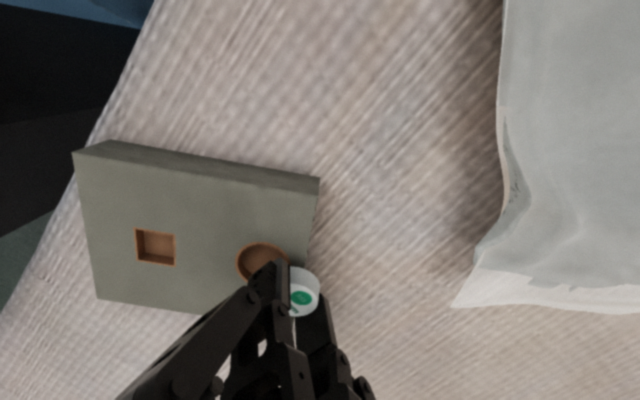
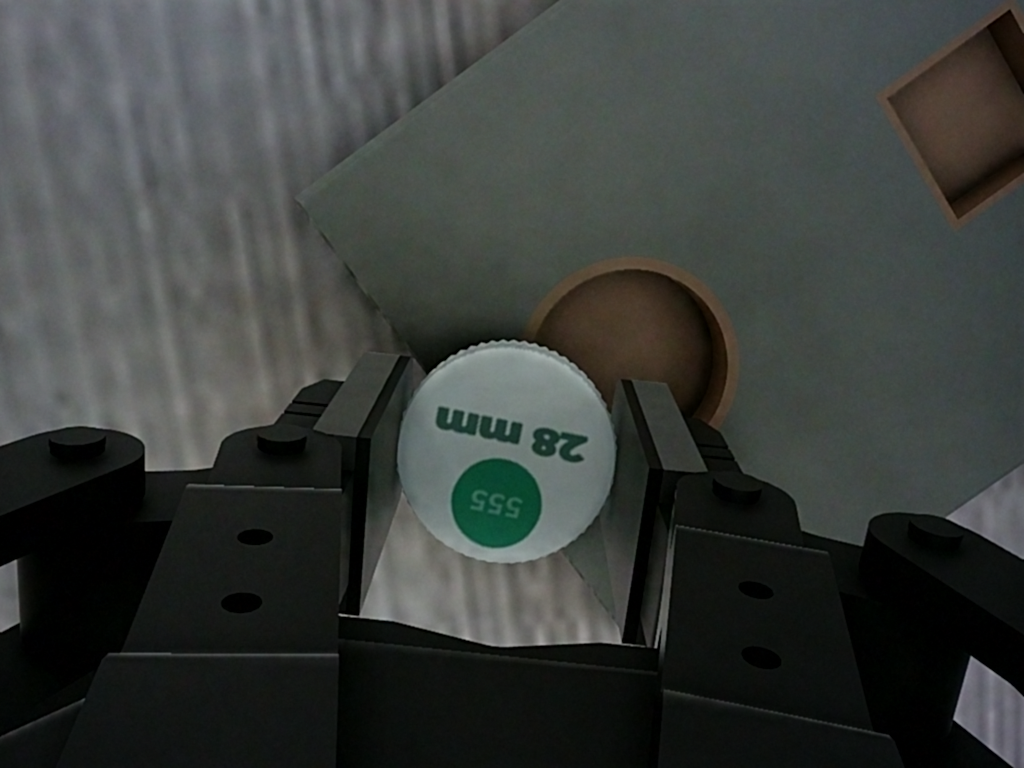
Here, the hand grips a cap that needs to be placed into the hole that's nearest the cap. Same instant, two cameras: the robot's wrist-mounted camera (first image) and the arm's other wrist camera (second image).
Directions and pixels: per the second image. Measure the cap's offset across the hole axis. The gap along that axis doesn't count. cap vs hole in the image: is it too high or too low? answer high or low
low
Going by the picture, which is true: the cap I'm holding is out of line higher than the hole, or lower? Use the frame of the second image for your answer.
lower
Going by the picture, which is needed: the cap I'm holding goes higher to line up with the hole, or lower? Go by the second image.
higher
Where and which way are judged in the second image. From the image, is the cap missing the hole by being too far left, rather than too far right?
Yes
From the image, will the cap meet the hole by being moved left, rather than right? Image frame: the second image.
No
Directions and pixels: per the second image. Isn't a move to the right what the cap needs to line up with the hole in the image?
Yes
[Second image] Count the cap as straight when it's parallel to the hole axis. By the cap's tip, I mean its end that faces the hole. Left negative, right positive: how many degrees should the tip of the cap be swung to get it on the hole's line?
-5°
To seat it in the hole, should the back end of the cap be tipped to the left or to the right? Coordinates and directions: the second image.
right
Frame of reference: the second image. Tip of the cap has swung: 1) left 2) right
2
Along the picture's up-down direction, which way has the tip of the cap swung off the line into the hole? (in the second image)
Downward
